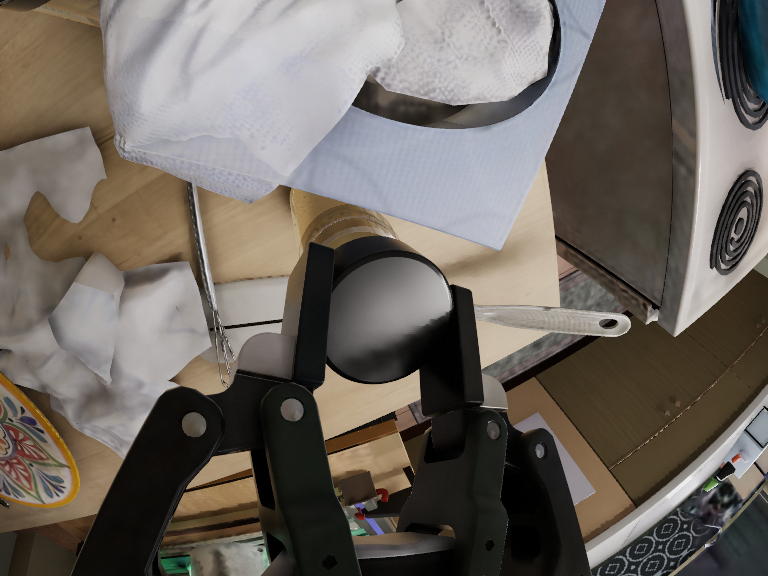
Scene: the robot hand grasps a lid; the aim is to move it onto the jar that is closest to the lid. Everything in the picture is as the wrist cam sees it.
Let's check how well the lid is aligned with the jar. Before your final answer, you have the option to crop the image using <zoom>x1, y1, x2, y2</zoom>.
<zoom>240, 190, 460, 410</zoom>
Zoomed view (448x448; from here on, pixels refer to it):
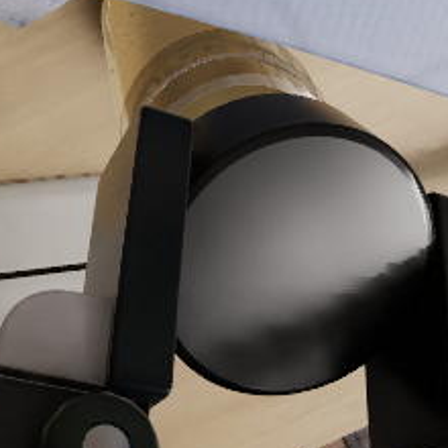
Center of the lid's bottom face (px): (266, 226)
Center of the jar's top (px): (242, 171)
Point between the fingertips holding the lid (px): (289, 180)
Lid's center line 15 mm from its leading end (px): (300, 269)
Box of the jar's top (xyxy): [139, 74, 340, 257]
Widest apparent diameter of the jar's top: 206 px
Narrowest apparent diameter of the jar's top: 175 px
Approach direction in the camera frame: [-0.26, -0.48, 0.84]
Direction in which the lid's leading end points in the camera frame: [-0.34, -0.35, 0.87]
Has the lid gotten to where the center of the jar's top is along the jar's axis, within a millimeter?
No
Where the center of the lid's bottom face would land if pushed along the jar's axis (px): (237, 163)
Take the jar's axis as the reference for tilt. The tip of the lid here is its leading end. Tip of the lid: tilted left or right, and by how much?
Left by 7°
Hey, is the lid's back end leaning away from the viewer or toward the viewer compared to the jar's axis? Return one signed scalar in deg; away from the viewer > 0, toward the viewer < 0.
-6
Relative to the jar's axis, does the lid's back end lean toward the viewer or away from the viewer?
Toward
